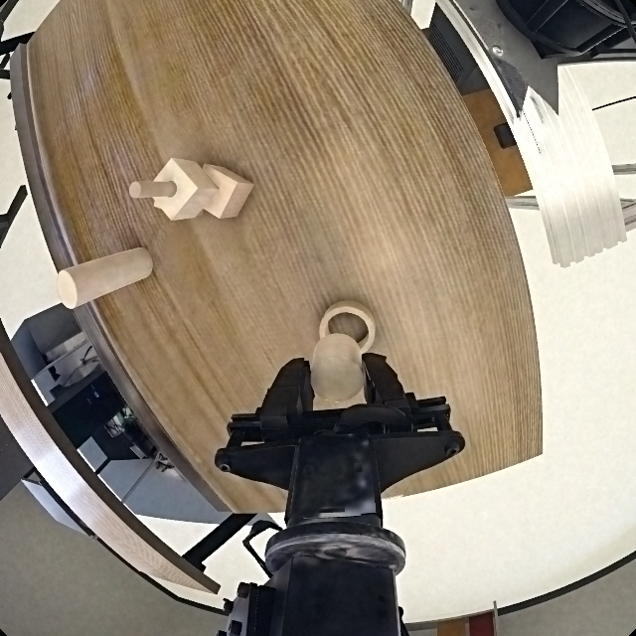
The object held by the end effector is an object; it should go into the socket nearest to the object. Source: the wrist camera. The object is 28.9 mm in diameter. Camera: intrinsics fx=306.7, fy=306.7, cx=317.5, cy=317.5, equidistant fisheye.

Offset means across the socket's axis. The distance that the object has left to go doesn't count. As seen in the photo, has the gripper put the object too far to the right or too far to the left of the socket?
It has put it too far to the left.

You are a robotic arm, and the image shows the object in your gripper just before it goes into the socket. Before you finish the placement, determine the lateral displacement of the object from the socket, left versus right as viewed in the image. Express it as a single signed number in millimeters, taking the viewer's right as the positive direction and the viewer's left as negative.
-3 mm
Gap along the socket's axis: 37 mm
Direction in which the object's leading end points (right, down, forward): [0.05, -0.36, 0.93]
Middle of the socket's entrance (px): [346, 333]

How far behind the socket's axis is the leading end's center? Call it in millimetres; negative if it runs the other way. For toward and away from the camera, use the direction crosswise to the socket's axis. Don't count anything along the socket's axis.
-1
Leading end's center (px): [337, 354]
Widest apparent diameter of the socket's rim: 44 px
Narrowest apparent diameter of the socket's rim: 40 px

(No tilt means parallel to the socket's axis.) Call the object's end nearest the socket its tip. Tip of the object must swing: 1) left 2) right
2
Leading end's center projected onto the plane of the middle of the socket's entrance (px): [343, 331]
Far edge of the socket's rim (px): [341, 352]
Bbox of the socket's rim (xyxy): [324, 312, 368, 352]
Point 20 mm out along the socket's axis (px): [343, 345]
